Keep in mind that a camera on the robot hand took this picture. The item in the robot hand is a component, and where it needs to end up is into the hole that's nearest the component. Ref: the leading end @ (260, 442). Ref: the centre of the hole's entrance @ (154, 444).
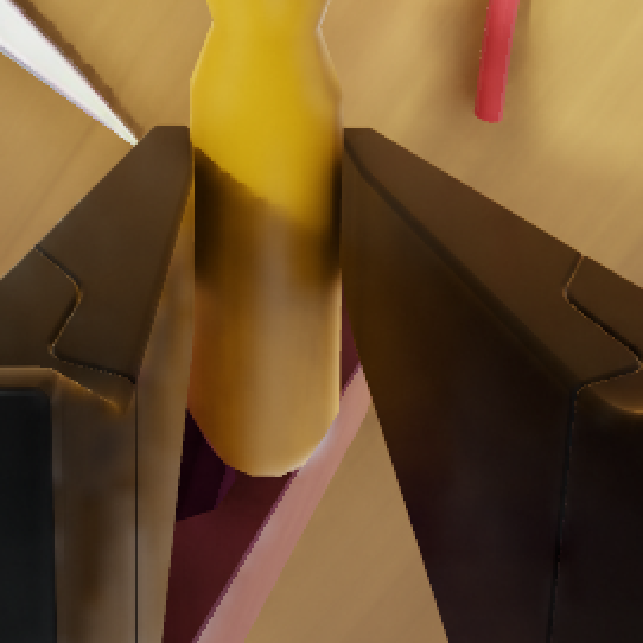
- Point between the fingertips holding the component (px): (246, 173)
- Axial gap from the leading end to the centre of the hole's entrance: 4.8 mm
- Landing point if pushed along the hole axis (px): (250, 476)
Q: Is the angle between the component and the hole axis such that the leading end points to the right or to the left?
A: Right
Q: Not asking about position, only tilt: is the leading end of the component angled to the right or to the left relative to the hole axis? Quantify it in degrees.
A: 13 degrees right
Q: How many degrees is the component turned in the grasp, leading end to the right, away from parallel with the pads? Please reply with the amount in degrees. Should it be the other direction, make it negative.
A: 0
